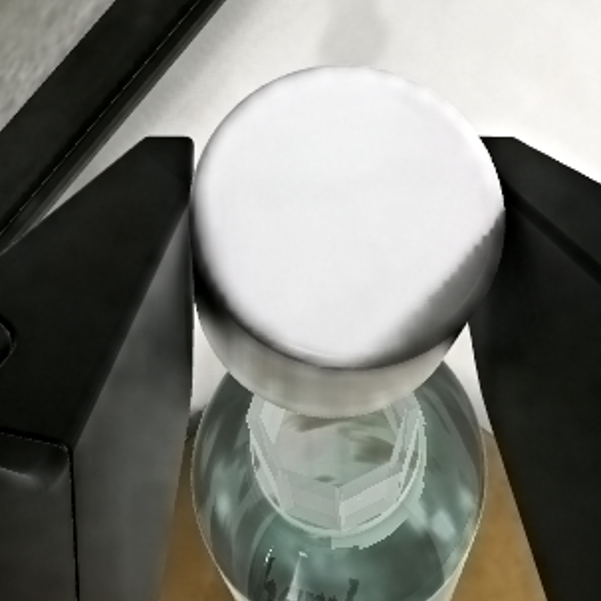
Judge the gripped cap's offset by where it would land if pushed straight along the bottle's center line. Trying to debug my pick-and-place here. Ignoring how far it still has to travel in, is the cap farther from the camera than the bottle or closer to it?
Farther
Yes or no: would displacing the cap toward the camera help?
Yes
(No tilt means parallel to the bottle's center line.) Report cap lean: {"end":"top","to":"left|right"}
{"end":"top","to":"right"}
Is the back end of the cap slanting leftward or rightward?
It slants rightward.
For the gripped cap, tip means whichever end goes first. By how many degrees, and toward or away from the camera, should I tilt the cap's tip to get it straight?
6 degrees, toward the camera.
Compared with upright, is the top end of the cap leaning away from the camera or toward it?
toward
